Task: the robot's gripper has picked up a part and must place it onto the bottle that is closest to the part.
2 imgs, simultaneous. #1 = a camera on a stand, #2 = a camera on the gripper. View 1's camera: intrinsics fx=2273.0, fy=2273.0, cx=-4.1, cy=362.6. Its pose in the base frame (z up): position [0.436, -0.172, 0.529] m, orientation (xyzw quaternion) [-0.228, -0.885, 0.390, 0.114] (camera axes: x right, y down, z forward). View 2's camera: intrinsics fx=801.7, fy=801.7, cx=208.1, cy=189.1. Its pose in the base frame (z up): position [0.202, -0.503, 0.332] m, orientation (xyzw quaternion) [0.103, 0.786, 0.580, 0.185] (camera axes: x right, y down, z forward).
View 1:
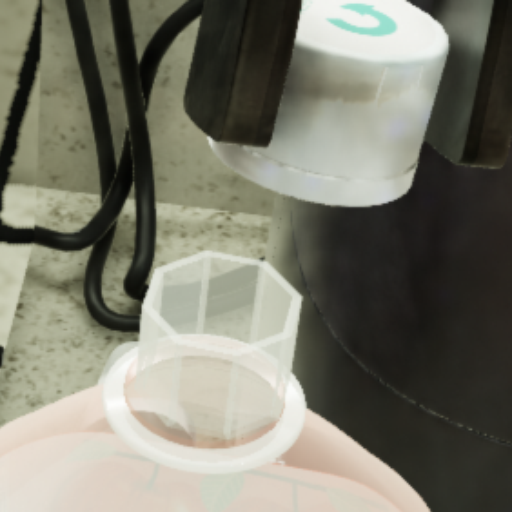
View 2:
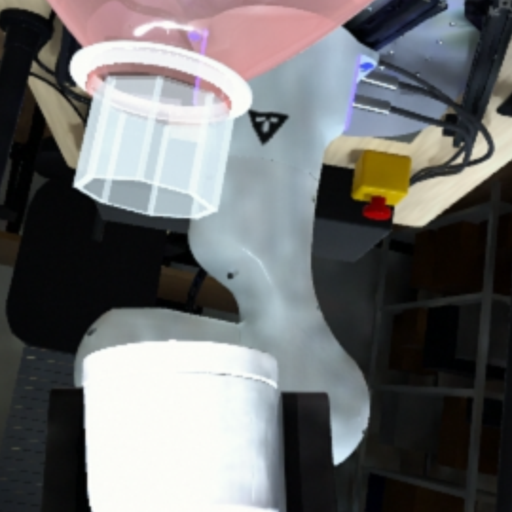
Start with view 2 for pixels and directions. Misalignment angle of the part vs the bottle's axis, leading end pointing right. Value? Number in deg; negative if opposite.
-9
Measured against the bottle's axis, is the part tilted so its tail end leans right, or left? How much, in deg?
right, 9°
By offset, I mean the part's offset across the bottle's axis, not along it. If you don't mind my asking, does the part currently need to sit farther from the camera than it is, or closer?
farther
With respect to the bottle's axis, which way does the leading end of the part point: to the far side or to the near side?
far side
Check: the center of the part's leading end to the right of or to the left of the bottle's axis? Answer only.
right
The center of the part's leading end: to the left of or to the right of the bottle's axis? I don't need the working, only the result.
right
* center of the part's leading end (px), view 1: [309, 158]
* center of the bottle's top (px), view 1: [223, 302]
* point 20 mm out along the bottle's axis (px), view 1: [235, 200]
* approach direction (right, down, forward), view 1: [-0.02, 0.74, 0.67]
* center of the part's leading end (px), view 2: [180, 362]
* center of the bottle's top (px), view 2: [145, 198]
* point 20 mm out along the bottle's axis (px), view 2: [122, 313]
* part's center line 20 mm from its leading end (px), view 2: [178, 495]
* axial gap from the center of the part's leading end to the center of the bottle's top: 26.1 mm
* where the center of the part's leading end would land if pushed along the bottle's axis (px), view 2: [208, 207]
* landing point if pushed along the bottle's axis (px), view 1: [290, 292]
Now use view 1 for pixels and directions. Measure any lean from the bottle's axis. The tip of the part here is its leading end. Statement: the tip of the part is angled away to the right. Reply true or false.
false
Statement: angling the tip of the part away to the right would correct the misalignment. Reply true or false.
true
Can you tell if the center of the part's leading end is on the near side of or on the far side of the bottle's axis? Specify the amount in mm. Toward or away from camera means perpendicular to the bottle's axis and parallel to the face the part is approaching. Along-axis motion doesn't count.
far side, 4.4 mm
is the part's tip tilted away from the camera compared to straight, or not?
no
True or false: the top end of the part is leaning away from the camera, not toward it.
True
